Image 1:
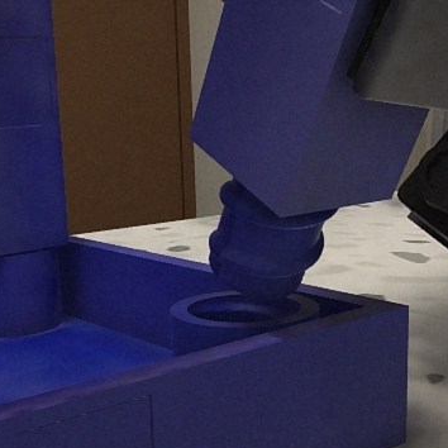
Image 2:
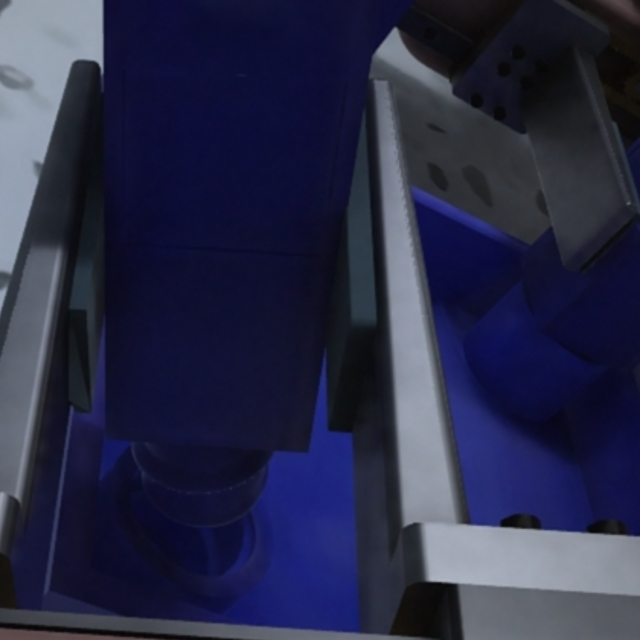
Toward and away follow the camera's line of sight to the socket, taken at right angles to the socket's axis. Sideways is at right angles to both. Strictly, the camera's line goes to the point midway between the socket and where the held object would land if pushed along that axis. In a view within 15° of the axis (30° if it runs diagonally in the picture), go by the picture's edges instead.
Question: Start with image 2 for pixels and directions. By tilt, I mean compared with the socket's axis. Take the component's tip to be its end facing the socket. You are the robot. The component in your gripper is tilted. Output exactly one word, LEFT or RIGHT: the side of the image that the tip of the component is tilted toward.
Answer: RIGHT

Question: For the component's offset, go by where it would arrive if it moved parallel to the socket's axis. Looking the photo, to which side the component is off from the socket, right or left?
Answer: Left

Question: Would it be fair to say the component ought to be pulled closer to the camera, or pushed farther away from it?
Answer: pushed
